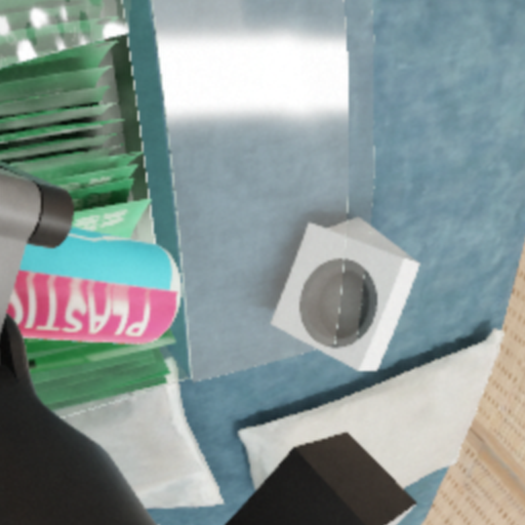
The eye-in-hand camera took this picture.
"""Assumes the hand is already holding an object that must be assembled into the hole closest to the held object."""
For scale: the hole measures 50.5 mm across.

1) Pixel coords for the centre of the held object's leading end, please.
(146, 293)
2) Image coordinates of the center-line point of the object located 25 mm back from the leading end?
(104, 288)
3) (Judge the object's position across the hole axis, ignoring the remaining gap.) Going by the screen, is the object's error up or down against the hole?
The error is down on the screen.
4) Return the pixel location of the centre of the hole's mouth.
(337, 303)
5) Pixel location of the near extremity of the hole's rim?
(369, 306)
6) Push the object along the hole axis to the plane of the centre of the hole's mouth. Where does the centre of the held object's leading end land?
(334, 316)
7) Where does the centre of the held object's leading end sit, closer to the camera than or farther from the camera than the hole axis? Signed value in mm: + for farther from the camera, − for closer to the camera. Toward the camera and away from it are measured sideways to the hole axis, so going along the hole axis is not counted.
0.3
